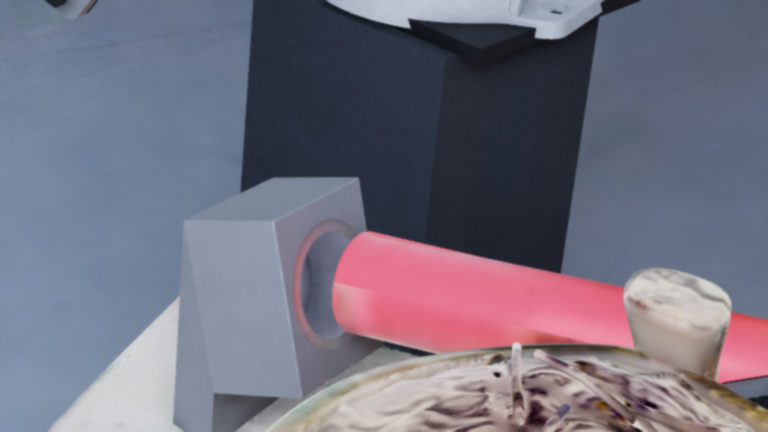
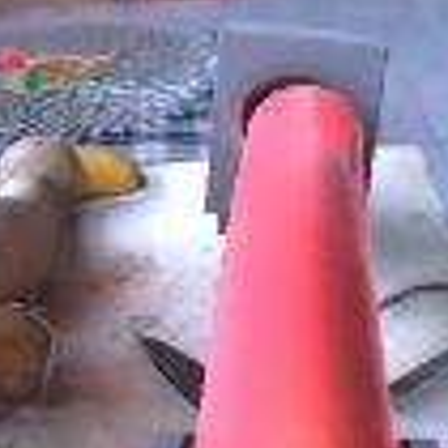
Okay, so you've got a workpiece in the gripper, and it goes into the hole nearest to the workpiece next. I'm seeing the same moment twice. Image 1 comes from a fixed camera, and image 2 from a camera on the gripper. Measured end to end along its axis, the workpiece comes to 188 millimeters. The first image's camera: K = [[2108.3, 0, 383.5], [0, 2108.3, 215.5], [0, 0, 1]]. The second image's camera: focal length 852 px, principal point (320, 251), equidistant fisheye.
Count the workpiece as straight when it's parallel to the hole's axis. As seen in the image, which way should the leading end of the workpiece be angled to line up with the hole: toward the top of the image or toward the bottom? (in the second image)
bottom
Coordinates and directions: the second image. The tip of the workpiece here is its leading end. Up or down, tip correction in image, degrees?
Down 11°
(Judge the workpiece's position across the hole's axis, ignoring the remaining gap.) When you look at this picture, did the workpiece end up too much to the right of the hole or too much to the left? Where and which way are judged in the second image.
right
